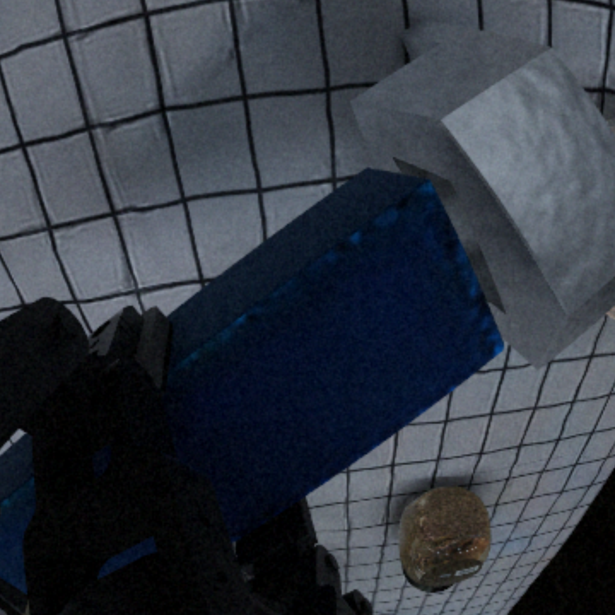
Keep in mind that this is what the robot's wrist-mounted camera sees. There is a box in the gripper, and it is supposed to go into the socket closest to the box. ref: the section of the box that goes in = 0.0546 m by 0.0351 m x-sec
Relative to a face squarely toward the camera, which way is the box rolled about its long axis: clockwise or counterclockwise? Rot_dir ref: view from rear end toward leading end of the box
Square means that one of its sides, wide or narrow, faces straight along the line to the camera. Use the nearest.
Clockwise
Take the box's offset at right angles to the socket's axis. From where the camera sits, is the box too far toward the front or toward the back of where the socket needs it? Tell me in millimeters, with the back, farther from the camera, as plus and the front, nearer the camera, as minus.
-25 mm
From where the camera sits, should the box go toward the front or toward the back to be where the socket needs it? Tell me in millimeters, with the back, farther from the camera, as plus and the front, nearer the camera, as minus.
+25 mm
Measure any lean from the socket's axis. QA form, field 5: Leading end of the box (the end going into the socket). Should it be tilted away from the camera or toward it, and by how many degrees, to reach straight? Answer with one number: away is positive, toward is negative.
-4°
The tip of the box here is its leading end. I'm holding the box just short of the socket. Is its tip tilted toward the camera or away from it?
Away from the camera.
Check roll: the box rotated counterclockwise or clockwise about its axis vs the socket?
Counterclockwise
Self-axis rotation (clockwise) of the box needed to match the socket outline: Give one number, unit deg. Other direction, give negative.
7
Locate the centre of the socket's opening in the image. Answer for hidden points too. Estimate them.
(452, 236)
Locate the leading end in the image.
(441, 254)
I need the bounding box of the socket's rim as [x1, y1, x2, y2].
[391, 156, 507, 318]
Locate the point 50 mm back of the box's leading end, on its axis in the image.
(296, 363)
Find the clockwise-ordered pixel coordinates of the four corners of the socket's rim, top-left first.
(391, 156), (450, 181), (507, 318), (453, 274)
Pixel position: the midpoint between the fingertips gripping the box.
(203, 413)
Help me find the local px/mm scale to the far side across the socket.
0.9
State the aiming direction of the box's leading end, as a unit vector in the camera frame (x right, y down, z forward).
[0.80, -0.59, -0.11]
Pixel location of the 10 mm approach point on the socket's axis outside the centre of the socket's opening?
(429, 253)
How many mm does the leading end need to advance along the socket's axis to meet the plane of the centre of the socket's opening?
13 mm
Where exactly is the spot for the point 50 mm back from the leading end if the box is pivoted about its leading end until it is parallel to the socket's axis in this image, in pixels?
(296, 361)
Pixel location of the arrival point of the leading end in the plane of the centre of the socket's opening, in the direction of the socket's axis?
(477, 227)
